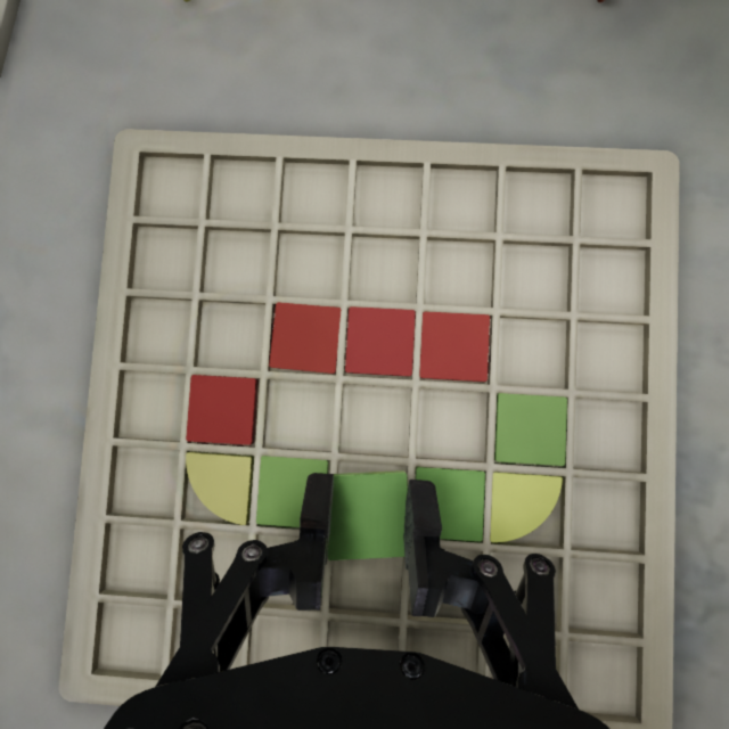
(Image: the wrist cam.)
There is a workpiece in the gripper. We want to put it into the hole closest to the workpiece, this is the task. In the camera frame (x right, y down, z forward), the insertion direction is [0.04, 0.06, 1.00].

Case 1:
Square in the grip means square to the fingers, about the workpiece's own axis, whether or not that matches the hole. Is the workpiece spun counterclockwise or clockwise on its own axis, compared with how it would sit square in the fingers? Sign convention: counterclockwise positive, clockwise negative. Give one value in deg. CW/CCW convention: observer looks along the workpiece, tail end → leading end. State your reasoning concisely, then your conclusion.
Across its leading end, its midline runs from (326, 515) to (407, 511)
Square in the fingers, that would run from (326, 510) to (407, 515)
So it's rolled about 6° counterclockwise
Answer: +6
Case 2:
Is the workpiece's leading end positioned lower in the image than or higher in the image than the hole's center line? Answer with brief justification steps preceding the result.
Leading end at (367, 513), hole at (370, 498)
Gap along the axis ≈ 25.5 mm
Pushed straight in, it lands at (369, 494)
Its miss has a component of 4.1 px up in the image
Scale that way ≈ 2.7 px/mm
Offset = 4.1 / 2.7 = 1.5 mm
Answer: Higher
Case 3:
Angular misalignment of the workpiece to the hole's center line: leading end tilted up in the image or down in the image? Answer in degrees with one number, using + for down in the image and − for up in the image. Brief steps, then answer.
Leading end at (367, 513)
10 mm back along its center line: (368, 522)
If it were straight, that would be at (366, 522)
The difference has a component of 0.4 px up in the image
At about 3.44 px/mm, that's 0.4 / 3.44 = 0.1 mm
Its tail end leans asin(0.1 / 10) = 1° that way, so its leading end points down in the image
Answer: +1
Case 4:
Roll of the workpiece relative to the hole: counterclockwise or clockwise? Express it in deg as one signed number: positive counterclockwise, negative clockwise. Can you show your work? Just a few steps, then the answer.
Across its leading end, its midline runs from (326, 515) to (407, 511)
Matched to the hole, that would run from (326, 511) to (407, 515)
So it's rolled about 6° counterclockwise
Answer: +6
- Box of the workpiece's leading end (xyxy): [325, 470, 409, 556]
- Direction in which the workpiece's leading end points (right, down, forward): [-0.03, 0.07, 1.00]
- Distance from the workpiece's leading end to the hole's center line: 1.6 mm
